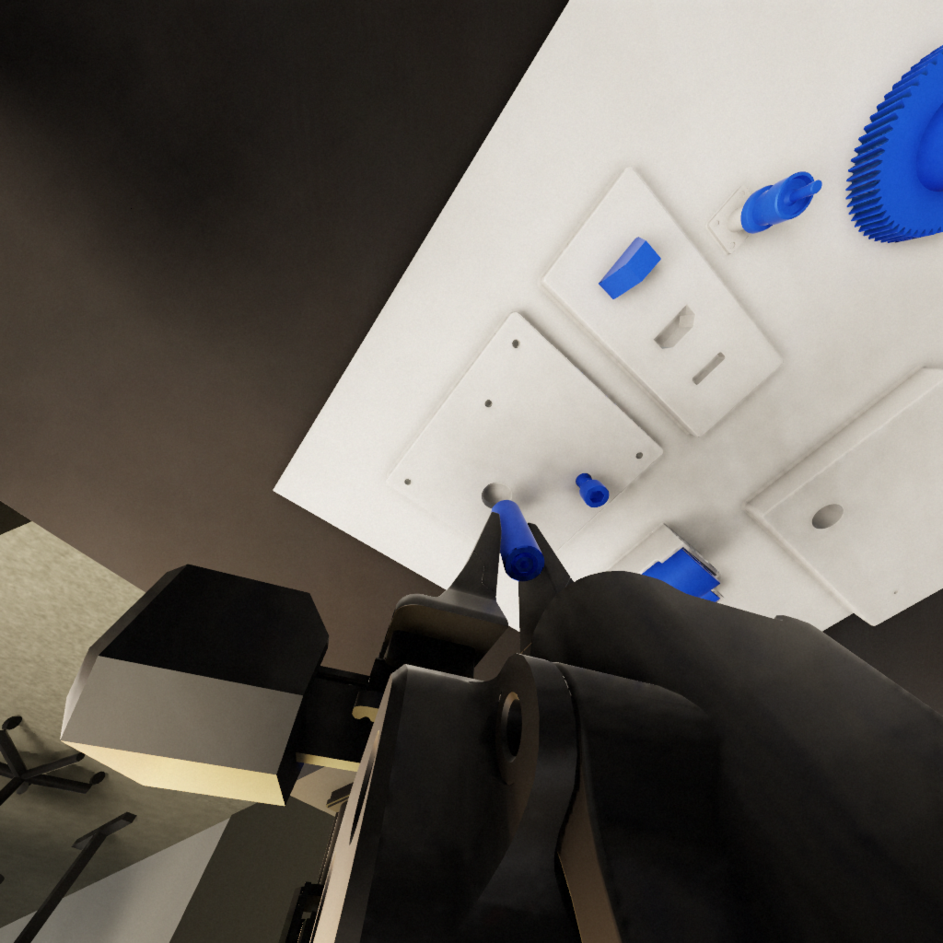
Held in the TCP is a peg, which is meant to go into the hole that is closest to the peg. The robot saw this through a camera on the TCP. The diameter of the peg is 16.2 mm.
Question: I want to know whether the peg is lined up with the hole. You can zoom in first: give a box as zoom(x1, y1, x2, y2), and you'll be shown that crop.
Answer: zoom(430, 460, 610, 640)
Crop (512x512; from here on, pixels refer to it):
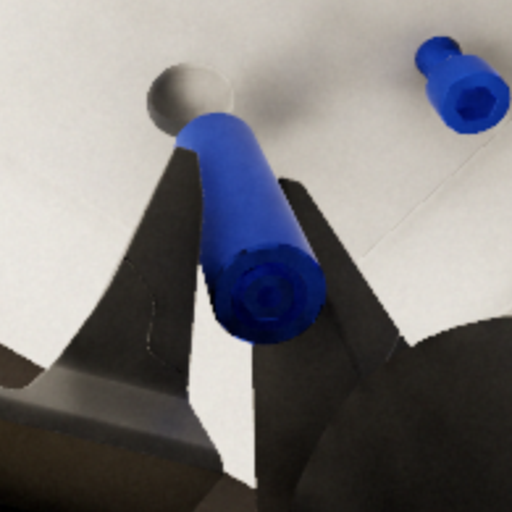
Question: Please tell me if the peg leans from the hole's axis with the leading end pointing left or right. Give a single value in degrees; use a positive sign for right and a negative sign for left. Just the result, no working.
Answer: -3
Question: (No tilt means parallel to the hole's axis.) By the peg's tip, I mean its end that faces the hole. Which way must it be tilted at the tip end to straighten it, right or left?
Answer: right
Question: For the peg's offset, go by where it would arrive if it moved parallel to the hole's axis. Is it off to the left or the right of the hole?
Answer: right
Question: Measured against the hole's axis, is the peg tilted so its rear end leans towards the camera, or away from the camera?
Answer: towards
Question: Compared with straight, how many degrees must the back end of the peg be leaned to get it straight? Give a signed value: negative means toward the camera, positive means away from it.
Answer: +7°
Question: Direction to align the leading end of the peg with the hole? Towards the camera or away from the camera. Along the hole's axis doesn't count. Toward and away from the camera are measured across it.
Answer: towards
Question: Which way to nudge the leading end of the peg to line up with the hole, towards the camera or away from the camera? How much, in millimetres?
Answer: towards, 5.4 mm
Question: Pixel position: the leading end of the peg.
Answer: (215, 150)
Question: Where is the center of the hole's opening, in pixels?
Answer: (190, 101)
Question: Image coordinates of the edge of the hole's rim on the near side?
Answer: (181, 63)
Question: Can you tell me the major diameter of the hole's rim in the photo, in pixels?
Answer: 86 px
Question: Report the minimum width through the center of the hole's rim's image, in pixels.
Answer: 75 px
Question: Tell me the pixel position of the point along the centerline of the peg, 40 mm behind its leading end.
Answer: (256, 263)
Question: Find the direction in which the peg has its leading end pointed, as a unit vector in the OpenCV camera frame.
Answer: [-0.05, -0.28, 0.96]
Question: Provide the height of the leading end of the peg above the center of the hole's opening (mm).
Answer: 11.2 mm
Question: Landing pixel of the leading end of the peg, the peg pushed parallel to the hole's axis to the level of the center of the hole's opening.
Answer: (208, 121)
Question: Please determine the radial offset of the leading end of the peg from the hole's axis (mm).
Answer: 6.1 mm
